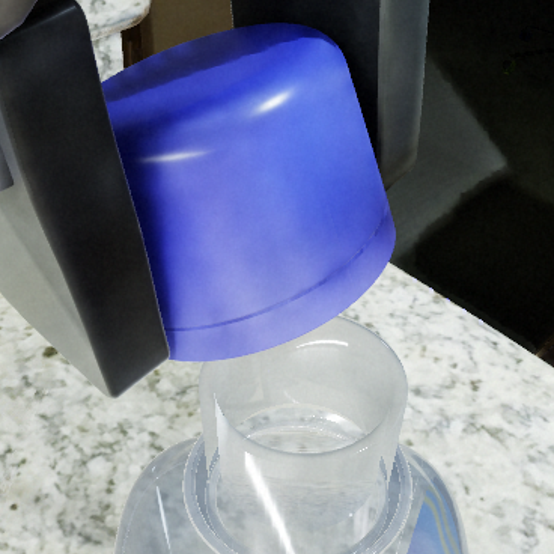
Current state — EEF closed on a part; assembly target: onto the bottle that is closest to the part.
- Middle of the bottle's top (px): (303, 380)
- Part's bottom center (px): (254, 265)
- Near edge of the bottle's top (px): (304, 467)
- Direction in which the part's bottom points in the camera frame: [0.28, 0.73, 0.63]
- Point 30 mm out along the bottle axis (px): (316, 164)
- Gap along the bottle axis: 16.7 mm
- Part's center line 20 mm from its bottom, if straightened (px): (253, 94)
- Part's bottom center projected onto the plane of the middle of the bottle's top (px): (255, 372)
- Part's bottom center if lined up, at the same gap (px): (309, 273)

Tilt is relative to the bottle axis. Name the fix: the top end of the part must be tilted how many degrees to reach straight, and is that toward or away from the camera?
7 degrees toward the camera

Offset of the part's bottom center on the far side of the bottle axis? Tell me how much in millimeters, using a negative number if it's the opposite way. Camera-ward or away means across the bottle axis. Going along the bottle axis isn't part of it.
1.1

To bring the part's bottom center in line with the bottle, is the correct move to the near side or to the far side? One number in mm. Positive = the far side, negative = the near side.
-1.1

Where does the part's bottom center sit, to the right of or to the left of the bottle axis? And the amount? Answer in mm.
Left, 5.9 mm

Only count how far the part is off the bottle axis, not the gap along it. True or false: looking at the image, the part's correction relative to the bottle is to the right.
True

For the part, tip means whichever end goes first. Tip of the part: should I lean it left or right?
Left.

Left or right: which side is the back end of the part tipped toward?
Left
